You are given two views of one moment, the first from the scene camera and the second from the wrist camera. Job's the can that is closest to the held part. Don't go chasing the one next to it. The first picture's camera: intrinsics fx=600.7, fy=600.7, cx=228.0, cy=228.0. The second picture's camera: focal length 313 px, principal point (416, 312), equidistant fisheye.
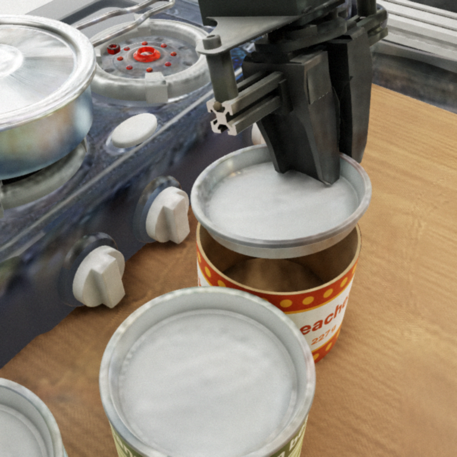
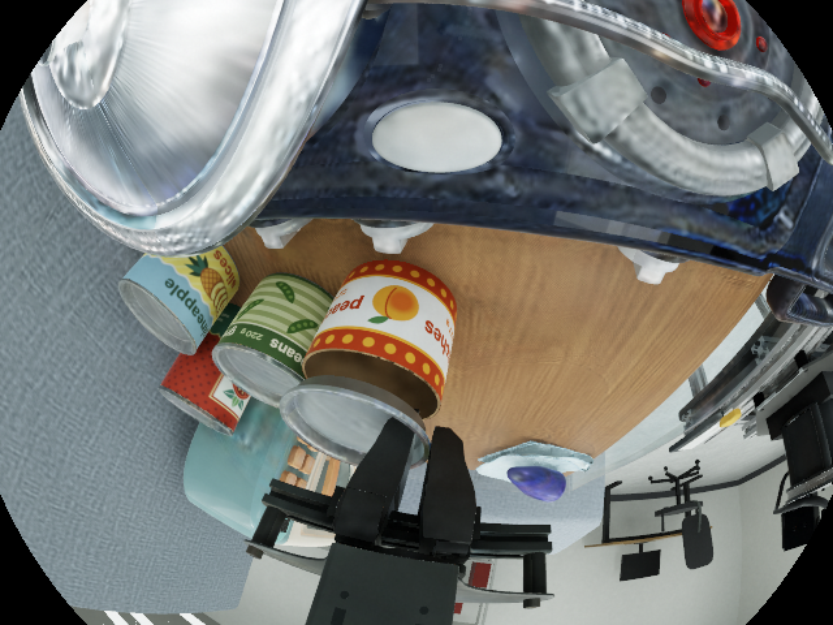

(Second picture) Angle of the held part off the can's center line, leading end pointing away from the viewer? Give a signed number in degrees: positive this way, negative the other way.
9

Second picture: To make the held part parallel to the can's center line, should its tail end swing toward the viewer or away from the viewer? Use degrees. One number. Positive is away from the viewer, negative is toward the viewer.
9

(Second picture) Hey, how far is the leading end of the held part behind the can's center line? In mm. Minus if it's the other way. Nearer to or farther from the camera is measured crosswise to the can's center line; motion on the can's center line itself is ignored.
0.8

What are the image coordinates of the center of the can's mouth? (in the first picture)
(278, 232)

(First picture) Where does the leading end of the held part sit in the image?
(280, 207)

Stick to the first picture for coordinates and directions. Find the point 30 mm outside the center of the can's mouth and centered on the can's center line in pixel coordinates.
(283, 173)

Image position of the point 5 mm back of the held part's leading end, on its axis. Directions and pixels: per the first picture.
(280, 196)

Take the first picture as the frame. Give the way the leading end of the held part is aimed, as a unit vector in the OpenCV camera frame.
[0.10, 0.78, 0.61]

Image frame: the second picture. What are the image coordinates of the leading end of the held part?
(357, 420)

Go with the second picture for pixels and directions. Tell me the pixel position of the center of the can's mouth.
(369, 391)

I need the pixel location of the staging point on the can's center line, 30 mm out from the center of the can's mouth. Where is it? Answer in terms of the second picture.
(349, 452)

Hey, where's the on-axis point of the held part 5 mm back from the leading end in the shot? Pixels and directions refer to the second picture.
(354, 429)

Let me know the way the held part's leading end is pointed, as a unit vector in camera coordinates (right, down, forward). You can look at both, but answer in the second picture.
[0.18, -0.62, 0.76]

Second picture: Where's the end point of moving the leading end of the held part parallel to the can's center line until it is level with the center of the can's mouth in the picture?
(367, 391)

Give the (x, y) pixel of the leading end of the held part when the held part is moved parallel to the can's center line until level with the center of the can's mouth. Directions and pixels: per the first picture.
(278, 234)

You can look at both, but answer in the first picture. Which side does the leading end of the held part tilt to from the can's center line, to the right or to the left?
Right

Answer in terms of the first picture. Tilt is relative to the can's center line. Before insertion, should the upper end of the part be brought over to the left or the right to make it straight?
right

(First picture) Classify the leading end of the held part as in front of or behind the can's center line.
In front

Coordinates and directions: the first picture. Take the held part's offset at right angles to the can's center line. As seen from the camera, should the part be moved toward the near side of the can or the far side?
far
